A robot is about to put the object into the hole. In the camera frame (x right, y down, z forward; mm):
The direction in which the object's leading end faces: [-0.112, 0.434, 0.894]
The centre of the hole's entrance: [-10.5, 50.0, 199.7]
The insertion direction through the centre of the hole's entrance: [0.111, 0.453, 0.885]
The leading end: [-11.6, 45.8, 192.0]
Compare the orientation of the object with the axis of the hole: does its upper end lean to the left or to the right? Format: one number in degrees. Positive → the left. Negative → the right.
-12.8

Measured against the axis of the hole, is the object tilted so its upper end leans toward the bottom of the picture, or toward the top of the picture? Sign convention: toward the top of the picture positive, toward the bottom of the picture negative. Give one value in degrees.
-1.2

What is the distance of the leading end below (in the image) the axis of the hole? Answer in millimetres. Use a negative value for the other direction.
-0.2

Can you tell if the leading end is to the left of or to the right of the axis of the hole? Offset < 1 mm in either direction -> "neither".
neither
